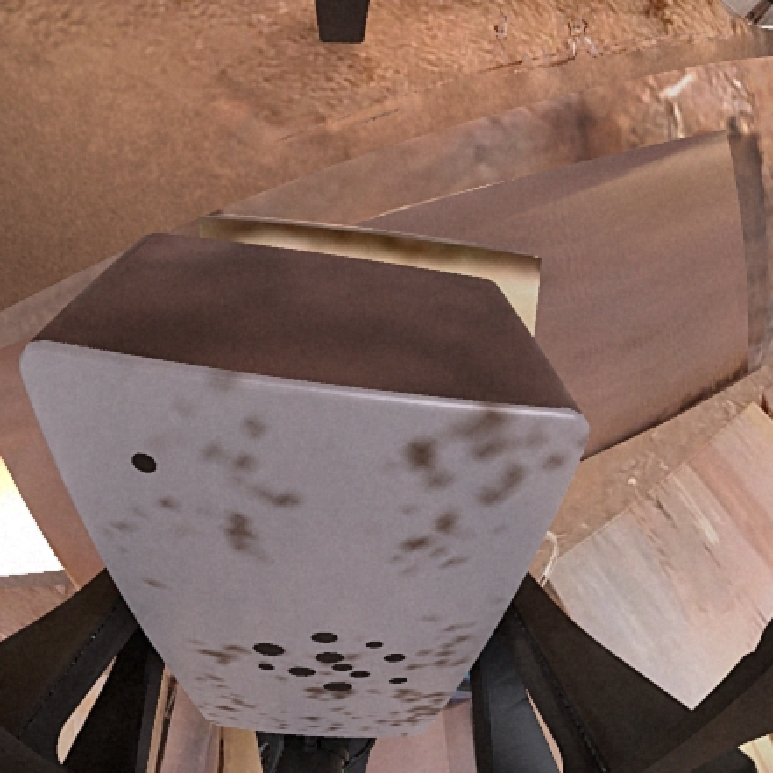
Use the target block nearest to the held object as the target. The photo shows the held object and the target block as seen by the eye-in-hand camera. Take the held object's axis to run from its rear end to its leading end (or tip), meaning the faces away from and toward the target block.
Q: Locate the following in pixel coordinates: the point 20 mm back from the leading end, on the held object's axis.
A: [315, 589]
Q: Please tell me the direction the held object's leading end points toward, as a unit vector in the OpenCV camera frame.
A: [0.02, -0.46, 0.89]
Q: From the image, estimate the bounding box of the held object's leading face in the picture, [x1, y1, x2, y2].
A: [136, 239, 493, 634]
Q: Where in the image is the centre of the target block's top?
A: [367, 453]
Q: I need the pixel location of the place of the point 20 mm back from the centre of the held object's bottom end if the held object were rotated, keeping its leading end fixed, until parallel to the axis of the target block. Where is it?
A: [314, 574]
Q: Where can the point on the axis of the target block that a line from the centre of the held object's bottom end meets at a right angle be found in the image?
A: [375, 541]
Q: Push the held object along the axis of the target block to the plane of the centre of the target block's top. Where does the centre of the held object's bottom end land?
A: [324, 429]
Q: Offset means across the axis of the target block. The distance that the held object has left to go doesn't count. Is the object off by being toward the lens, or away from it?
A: Toward the lens, 8.6 mm.
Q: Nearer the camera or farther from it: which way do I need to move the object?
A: Farther from it.
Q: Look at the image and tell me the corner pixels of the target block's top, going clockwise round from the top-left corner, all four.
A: [197, 221], [543, 229], [482, 600], [231, 601]
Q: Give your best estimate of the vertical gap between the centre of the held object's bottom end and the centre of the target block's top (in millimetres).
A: 43.1
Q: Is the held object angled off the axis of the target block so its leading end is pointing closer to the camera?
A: yes
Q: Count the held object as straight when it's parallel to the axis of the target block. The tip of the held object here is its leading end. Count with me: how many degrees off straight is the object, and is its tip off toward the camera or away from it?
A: 13.4 degrees, toward the camera.
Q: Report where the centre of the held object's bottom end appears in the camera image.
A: [318, 514]
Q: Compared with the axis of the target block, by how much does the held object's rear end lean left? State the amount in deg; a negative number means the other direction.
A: 0.5
